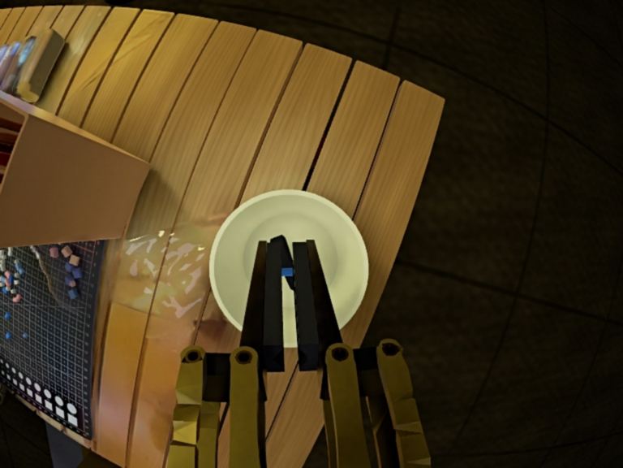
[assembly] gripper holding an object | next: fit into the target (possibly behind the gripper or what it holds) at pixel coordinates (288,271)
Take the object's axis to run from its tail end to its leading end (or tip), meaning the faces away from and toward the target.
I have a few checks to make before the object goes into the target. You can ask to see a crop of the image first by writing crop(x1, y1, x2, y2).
crop(150, 70, 450, 370)
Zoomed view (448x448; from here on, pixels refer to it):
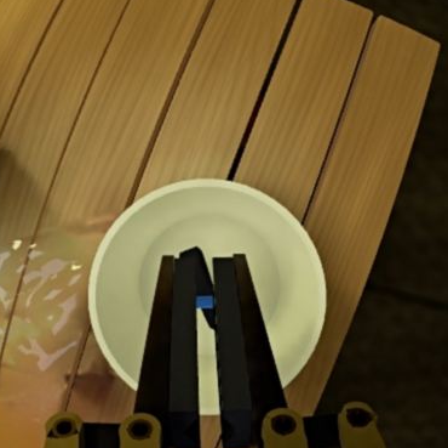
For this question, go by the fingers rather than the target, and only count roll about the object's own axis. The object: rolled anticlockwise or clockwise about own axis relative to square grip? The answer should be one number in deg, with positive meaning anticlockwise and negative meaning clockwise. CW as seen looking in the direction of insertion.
1
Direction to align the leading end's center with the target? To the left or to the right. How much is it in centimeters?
Right, 0.06 cm
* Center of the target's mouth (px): (206, 301)
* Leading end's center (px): (204, 301)
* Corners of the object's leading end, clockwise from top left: (193, 296), (214, 295), (215, 306), (194, 306)
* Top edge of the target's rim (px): (206, 186)
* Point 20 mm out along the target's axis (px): (204, 309)
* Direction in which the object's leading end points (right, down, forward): [-0.09, -0.03, 1.00]
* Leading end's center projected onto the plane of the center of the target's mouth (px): (204, 300)
